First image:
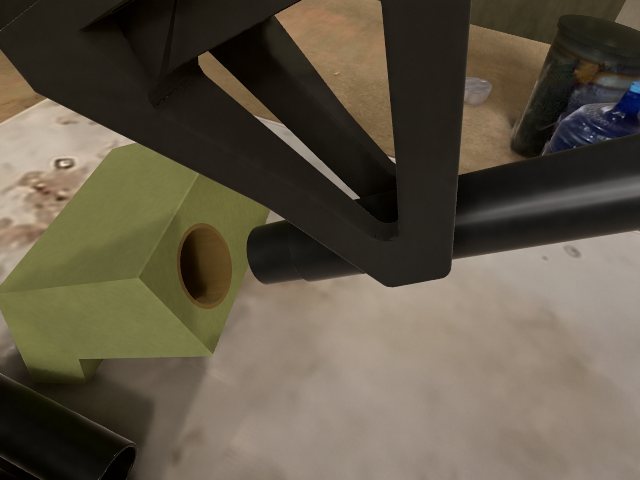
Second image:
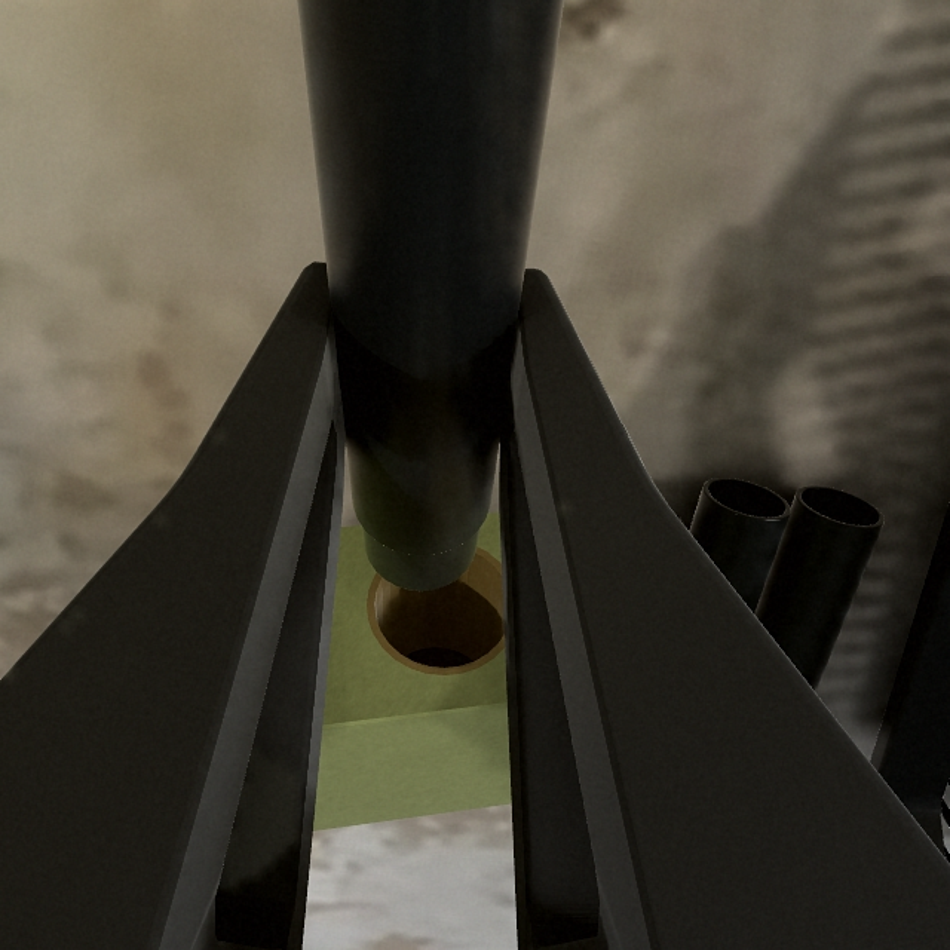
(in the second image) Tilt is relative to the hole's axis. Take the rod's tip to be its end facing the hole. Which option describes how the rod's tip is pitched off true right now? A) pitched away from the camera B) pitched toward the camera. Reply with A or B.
A
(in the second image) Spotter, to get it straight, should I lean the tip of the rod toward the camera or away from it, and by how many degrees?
Toward the camera, 4°
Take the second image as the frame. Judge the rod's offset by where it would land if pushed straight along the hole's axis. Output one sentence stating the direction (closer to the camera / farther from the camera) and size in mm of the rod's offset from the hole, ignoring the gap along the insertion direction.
The rod is 1.5 mm farther from the camera.
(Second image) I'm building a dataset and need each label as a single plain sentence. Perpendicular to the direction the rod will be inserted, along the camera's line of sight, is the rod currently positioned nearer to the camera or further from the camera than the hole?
It is positioned further from the camera.
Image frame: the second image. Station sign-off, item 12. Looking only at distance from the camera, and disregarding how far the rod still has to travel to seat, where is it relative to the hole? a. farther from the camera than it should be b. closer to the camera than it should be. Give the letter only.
a
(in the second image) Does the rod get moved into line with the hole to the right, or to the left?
right
